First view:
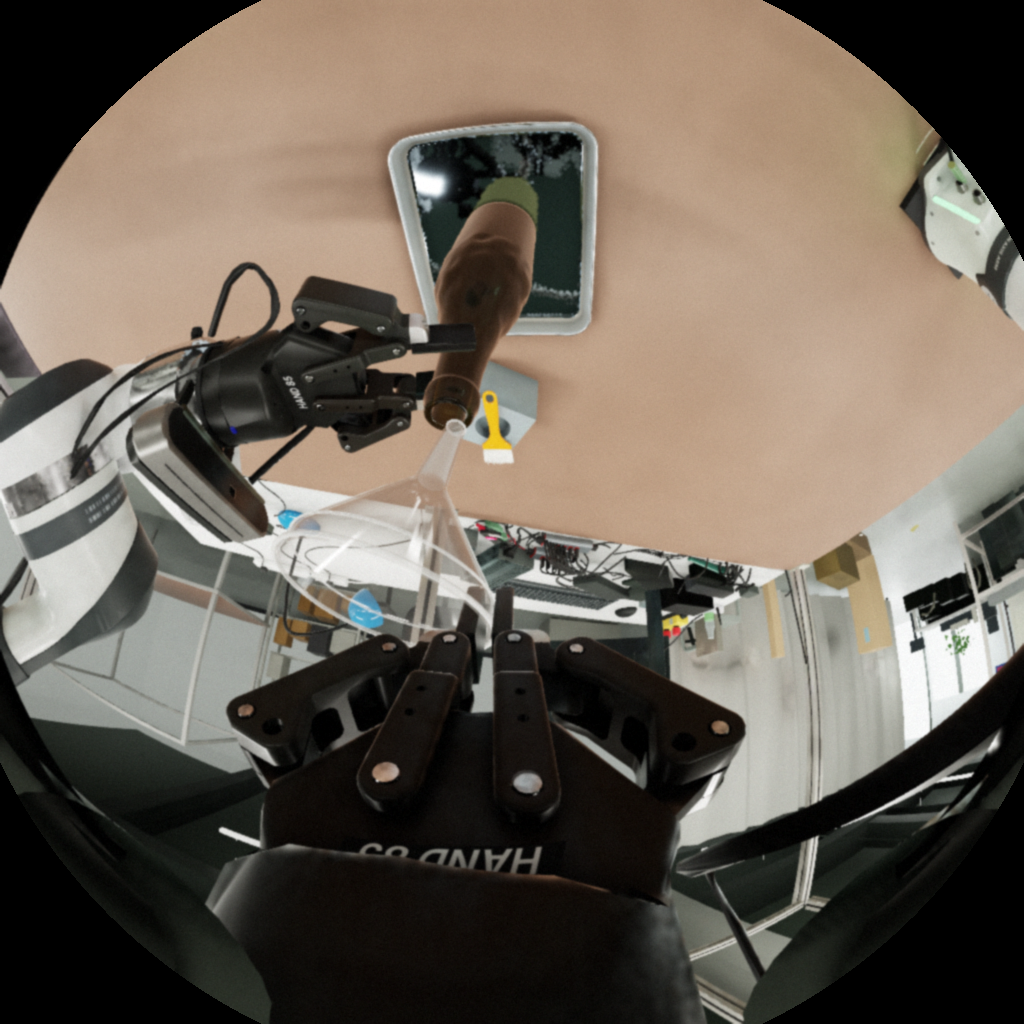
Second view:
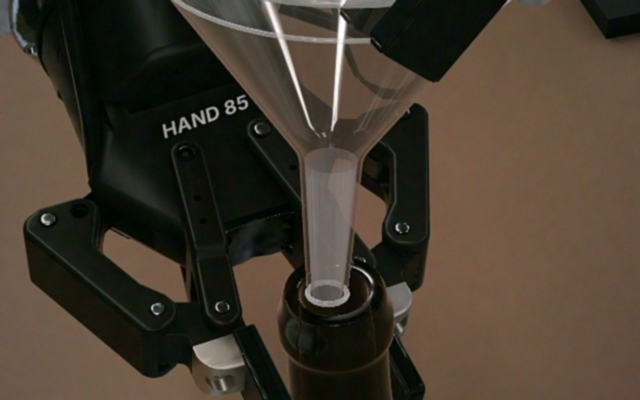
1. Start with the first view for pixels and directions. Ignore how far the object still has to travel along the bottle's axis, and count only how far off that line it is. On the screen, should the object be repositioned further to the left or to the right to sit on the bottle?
It should be repositioned further to the left.
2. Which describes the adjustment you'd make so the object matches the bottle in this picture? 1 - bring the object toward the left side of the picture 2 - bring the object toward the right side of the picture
1
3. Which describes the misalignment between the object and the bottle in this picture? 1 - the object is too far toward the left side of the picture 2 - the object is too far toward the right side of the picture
2
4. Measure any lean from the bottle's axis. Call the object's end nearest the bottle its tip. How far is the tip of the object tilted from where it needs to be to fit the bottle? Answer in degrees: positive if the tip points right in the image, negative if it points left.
+9.5°
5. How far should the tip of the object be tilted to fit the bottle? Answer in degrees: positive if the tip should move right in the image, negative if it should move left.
-9.5°
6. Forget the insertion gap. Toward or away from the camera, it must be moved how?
Toward the camera
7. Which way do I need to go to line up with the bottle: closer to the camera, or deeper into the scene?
Closer to the camera.
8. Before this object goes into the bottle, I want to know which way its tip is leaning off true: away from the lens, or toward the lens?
Away from the lens
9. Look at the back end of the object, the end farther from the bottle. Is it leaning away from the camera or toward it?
Toward it
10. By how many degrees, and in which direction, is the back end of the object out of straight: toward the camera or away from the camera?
5.7°, toward the camera
